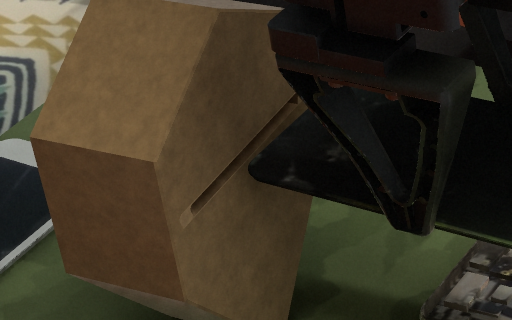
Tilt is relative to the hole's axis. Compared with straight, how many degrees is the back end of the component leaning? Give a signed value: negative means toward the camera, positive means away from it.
-4°

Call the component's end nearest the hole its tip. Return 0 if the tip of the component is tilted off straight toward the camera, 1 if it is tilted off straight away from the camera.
1

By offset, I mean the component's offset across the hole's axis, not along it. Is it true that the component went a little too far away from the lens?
Yes

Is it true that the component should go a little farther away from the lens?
No

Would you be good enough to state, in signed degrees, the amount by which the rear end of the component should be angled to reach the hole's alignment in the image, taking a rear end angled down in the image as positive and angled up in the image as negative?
-3°

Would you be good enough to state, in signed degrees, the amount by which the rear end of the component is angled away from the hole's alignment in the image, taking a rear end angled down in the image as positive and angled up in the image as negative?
+3°

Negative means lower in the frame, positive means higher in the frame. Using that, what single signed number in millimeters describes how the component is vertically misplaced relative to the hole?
+14.2 mm

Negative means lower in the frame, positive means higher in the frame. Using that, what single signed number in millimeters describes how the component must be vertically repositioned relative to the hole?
-14.2 mm

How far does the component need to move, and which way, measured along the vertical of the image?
14.2 mm toward the bottom
